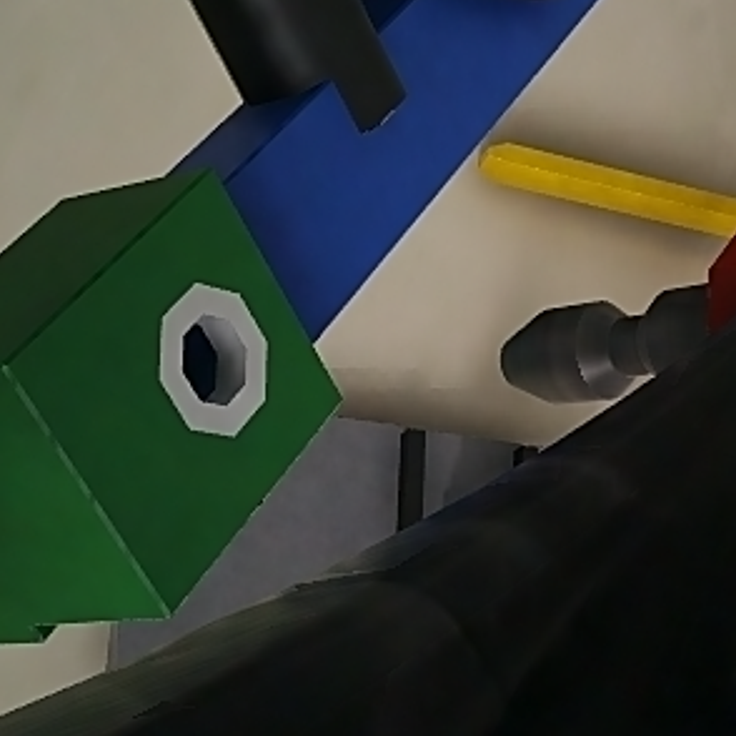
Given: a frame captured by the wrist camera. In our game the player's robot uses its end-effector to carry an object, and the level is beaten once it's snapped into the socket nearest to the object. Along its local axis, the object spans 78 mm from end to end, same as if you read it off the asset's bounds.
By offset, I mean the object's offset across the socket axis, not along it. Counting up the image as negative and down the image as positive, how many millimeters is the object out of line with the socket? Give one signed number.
+3.0 mm
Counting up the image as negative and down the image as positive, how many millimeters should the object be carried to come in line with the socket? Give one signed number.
-3.0 mm
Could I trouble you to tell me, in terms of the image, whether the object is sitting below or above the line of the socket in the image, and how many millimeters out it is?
Below, 3.0 mm
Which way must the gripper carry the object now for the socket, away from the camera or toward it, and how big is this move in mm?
Away from the camera, 7.0 mm.
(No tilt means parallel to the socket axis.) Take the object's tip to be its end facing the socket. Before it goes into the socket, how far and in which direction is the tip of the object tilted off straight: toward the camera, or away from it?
6° away from the camera
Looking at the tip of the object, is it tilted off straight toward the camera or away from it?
Away
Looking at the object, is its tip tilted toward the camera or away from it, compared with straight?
away
